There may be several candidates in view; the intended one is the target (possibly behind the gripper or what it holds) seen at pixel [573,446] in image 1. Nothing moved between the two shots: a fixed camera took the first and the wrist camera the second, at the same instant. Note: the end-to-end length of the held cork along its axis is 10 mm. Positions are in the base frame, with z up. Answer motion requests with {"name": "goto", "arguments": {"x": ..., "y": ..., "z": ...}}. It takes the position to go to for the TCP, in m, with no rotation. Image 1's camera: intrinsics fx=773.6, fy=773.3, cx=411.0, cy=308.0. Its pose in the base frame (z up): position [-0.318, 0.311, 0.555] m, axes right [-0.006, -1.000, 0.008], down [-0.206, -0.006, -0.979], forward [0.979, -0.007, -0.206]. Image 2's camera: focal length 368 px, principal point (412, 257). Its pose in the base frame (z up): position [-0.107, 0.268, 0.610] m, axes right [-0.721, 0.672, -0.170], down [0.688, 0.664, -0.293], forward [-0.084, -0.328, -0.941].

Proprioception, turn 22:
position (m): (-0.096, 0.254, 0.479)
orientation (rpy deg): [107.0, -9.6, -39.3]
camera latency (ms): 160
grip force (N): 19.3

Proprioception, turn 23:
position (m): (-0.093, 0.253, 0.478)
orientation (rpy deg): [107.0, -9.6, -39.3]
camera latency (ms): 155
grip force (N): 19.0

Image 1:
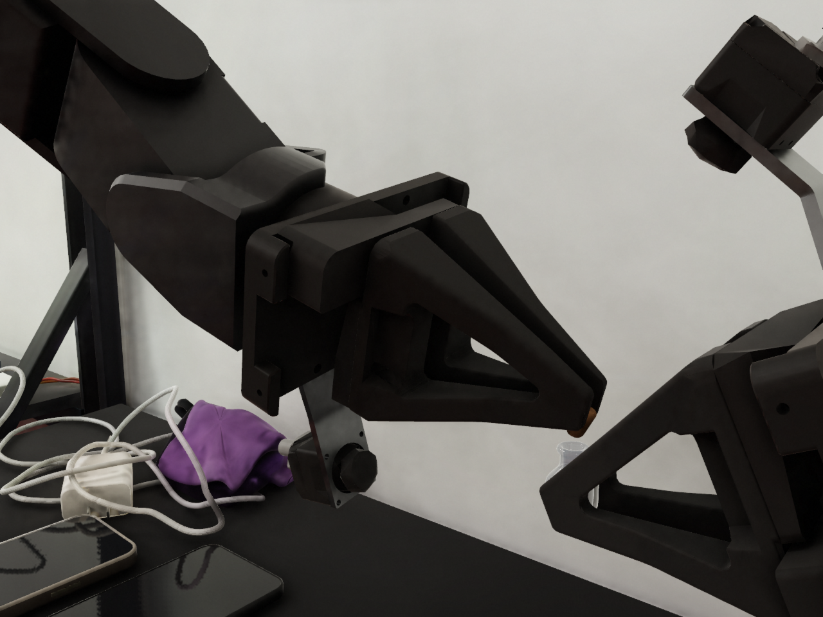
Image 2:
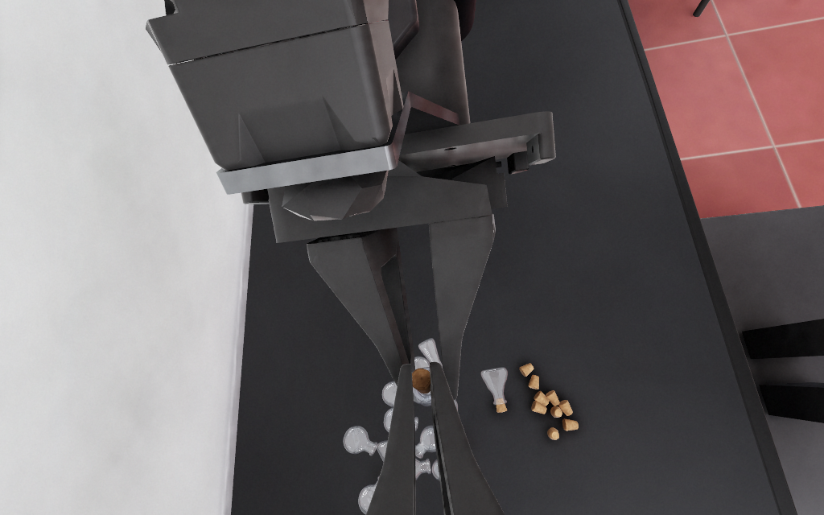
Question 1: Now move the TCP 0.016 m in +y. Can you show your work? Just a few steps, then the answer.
Now at (-0.093, 0.253, 0.478)
Move by (0.000, 0.016, 0.000)
x: -0.093 + 0.000 = -0.093
y: 0.253 + 0.016 = 0.269
z: 0.478 + 0.000 = 0.478
Answer: {"name": "goto", "arguments": {"x": -0.093, "y": 0.269, "z": 0.478}}
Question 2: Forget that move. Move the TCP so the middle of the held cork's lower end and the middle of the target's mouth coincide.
{"name": "goto", "arguments": {"x": -0.092, "y": 0.253, "z": 0.474}}
